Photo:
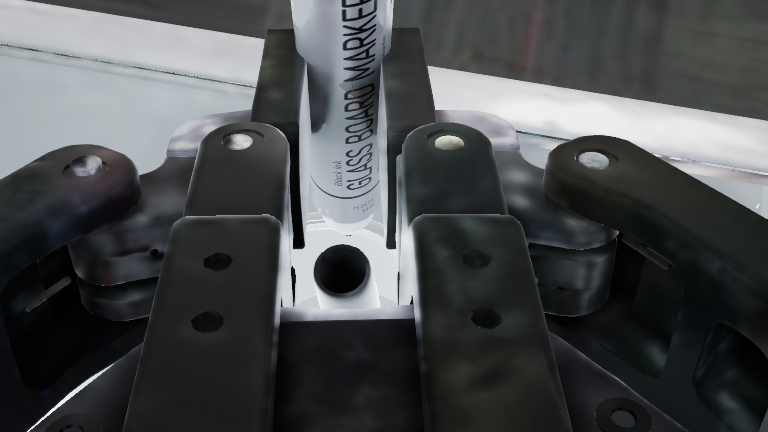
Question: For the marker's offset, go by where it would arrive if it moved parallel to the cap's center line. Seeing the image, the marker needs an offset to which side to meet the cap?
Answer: The left
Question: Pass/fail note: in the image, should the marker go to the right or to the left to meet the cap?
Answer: To the left
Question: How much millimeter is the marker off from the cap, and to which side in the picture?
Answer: 4 mm to the right
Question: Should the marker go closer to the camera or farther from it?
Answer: Farther
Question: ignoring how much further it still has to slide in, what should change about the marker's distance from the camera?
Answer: make it farther
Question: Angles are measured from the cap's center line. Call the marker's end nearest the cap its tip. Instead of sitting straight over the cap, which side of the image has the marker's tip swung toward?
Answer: Left
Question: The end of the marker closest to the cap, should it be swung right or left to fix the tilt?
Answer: It should be swung right.
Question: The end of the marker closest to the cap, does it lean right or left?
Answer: It leans left.
